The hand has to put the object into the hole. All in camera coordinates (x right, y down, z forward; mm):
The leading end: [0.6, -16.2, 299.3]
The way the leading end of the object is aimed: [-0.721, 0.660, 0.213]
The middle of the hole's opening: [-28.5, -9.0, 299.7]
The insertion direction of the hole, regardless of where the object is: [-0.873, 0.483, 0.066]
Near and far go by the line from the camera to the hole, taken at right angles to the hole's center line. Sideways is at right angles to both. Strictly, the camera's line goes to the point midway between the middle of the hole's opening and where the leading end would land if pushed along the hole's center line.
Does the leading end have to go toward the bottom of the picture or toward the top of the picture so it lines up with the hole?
up
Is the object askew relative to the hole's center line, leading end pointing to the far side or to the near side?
far side
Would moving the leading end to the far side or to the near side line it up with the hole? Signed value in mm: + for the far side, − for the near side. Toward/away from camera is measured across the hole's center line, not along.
-1
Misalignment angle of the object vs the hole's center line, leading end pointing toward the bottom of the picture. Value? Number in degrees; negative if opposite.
14
